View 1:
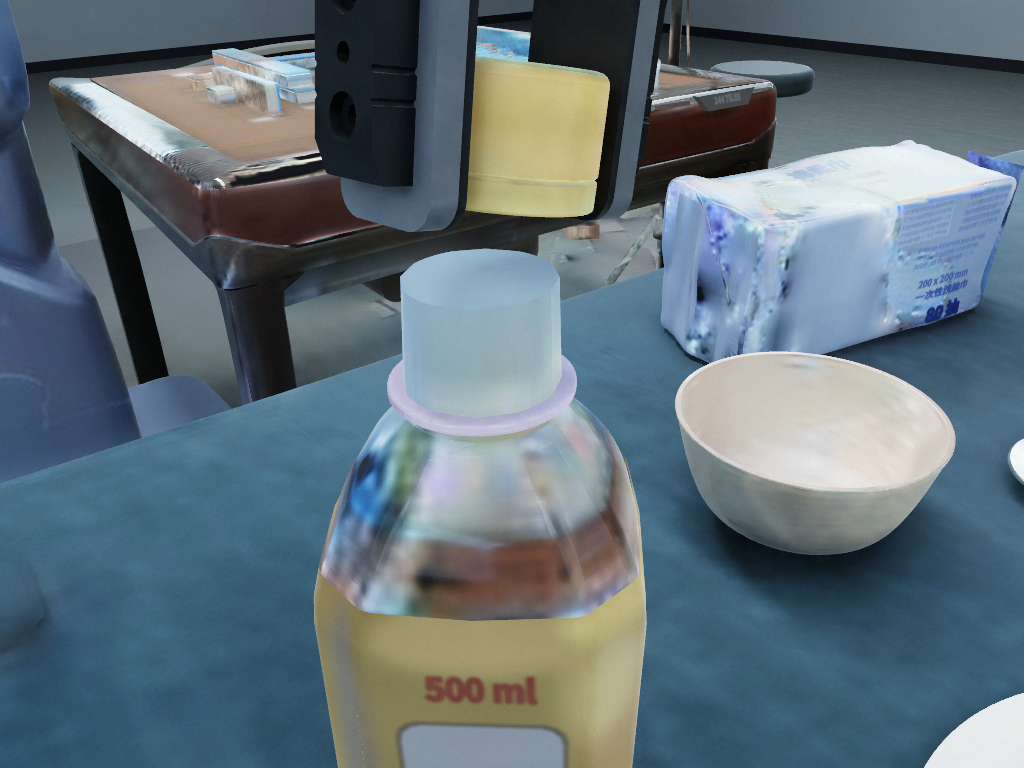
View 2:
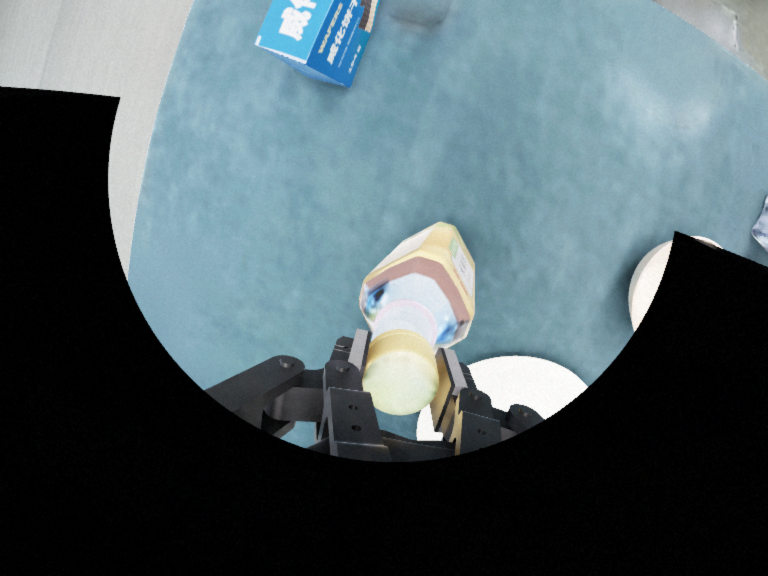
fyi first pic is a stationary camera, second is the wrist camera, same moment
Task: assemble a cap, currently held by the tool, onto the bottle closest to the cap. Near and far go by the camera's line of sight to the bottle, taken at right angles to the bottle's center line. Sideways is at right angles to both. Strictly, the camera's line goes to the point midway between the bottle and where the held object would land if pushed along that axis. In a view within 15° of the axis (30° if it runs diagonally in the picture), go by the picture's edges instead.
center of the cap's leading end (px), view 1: (495, 200)
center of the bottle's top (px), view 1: (479, 276)
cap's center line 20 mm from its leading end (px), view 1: (507, 70)
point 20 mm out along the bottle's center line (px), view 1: (474, 157)
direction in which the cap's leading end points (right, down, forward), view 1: [-0.10, 0.94, 0.33]
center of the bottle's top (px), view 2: (398, 346)
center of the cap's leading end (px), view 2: (399, 361)
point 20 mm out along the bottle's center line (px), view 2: (389, 364)
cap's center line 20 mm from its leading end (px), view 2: (400, 383)
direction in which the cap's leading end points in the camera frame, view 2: [0.02, -0.29, 0.96]
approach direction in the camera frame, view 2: [0.23, -0.27, 0.94]
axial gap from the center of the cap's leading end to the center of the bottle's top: 12.5 mm
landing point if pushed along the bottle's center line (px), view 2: (404, 349)
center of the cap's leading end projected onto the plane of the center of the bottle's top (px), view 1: (497, 272)
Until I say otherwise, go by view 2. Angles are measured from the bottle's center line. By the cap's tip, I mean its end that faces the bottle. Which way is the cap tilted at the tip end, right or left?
Left
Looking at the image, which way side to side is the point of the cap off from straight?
Left
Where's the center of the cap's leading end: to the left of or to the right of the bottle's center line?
right
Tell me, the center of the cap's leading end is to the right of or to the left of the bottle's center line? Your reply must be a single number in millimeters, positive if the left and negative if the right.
-3.5
